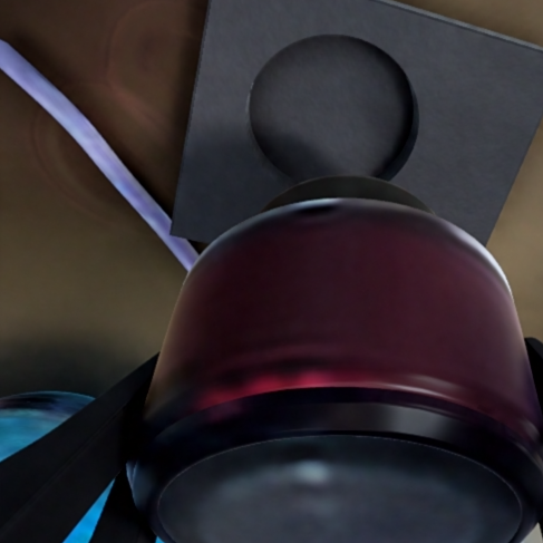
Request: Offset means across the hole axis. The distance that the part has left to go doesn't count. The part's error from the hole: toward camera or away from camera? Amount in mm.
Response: Away from camera, 20.5 mm.
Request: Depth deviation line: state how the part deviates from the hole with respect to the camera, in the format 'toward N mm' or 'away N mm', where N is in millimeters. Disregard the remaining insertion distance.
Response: away 20.5 mm
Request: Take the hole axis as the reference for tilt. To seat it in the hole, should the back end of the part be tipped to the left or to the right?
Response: right
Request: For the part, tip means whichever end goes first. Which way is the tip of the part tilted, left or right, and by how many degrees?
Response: Right, 5 degrees
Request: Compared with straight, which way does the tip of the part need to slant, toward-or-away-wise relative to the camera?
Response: Away from the camera
